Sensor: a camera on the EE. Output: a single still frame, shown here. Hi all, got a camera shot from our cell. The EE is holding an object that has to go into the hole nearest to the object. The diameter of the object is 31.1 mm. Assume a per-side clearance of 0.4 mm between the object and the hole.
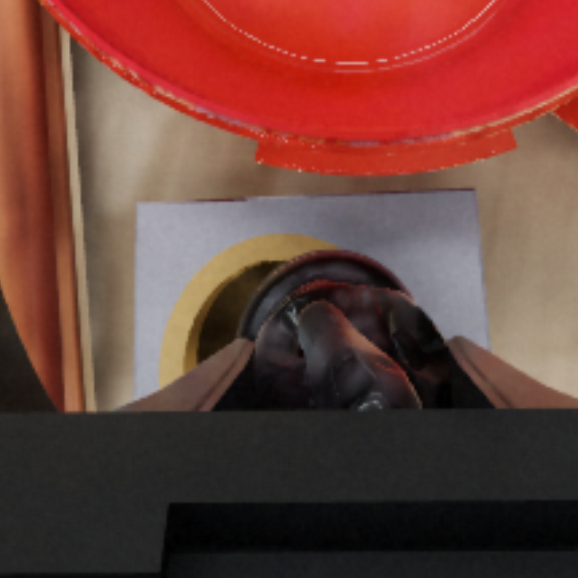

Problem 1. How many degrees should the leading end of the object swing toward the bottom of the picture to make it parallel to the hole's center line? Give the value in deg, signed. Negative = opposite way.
2
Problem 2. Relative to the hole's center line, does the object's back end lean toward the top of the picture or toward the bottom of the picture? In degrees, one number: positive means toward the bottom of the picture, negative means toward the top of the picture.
2
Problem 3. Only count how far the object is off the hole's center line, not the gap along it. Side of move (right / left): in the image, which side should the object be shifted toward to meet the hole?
Left
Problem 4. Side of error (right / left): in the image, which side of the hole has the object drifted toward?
Right
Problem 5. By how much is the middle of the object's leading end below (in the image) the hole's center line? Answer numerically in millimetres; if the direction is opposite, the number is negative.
-1.8
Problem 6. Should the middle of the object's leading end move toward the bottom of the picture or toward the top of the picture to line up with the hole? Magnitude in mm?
1.8 mm down
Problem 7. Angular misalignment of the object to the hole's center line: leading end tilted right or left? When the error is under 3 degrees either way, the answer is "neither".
neither
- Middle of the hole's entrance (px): [282, 365]
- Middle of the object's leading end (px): [332, 354]
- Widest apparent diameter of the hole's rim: 223 px
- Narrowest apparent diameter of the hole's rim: 197 px
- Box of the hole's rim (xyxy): [183, 258, 381, 480]
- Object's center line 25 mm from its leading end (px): [339, 372]
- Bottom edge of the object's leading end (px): [332, 467]
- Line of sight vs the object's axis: 6 degrees
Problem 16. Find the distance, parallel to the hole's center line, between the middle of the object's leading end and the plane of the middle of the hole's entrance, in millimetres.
Can't tell exactly when looking along the axis: about 0 to 20 mm. A look from the side would help.
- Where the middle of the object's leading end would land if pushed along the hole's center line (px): [331, 353]
